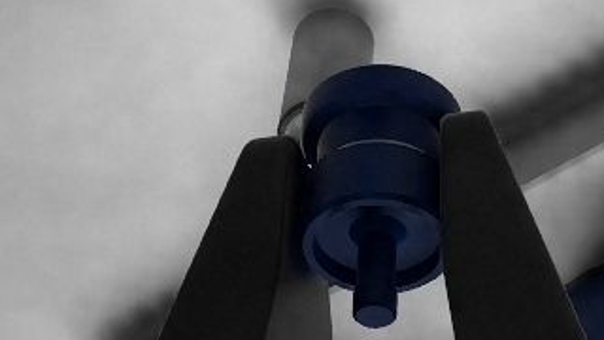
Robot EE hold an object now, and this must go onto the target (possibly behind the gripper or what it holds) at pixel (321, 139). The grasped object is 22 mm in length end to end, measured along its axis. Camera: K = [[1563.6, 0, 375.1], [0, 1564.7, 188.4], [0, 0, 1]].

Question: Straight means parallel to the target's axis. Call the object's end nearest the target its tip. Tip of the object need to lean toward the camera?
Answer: No

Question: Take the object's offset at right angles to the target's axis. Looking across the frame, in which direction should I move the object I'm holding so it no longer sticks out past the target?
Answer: To the left.

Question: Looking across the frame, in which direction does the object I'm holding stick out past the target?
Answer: To the right.

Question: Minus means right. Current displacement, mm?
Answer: -5.3 mm

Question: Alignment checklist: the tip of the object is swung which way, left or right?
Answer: left

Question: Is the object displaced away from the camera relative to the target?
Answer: No

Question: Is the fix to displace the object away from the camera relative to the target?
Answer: Yes
